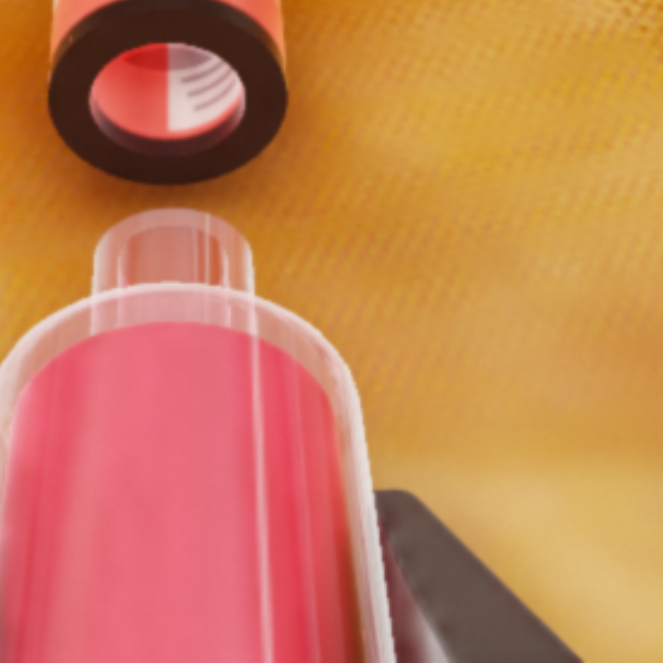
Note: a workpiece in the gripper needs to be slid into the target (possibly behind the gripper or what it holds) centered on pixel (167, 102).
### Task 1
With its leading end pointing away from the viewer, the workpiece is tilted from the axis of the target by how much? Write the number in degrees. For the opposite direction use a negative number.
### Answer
0
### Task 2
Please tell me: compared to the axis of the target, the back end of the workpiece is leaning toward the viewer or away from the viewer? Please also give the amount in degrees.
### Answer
0 deg
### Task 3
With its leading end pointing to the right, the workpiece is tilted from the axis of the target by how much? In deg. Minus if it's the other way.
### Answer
0
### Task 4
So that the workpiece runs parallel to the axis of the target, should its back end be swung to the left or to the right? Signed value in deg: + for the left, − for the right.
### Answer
0
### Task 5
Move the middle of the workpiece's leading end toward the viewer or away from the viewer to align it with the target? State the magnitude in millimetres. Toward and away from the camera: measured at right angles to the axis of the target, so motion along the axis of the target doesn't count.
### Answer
1.6 mm toward
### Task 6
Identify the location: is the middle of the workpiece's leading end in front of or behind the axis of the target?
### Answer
Behind
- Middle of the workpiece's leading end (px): (173, 262)
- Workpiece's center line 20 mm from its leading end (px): (173, 469)
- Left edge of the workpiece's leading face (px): (94, 262)
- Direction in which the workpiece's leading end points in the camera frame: [0.01, -0.67, 0.74]
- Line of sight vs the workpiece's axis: 49 deg
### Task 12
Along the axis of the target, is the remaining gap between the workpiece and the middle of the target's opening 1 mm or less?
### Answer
No
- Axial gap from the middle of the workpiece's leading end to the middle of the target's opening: 17.7 mm
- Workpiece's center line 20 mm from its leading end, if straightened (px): (174, 470)
